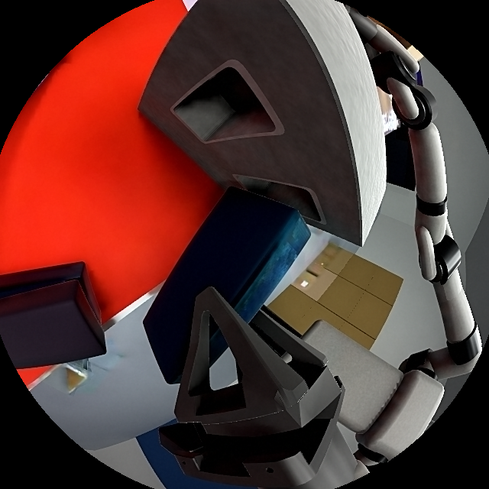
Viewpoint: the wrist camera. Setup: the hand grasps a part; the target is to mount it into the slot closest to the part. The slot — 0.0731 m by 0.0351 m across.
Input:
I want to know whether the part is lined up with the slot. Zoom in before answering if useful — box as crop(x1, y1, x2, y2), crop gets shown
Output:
crop(70, 130, 350, 410)
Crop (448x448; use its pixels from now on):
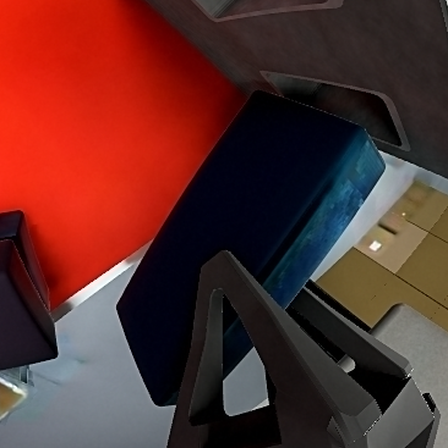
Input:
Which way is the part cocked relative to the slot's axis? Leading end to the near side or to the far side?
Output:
Near side
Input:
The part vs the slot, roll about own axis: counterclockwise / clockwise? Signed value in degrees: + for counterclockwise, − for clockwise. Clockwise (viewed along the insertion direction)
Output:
-1
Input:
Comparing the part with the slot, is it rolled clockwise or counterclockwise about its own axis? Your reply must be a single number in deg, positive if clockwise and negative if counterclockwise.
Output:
1
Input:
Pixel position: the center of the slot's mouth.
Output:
[328, 105]
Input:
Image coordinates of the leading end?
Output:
[318, 120]
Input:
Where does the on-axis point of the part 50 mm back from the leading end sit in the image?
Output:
[256, 208]
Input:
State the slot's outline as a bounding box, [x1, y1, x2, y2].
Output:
[263, 72, 403, 148]
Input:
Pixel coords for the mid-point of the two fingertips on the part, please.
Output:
[244, 266]
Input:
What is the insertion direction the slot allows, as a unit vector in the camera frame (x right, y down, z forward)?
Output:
[0.58, -0.82, 0.06]
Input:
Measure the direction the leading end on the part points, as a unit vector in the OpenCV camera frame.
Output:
[0.57, -0.82, -0.01]
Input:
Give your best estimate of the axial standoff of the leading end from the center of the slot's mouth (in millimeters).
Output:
9.5 mm
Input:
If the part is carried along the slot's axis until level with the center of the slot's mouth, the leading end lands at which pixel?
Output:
[328, 105]
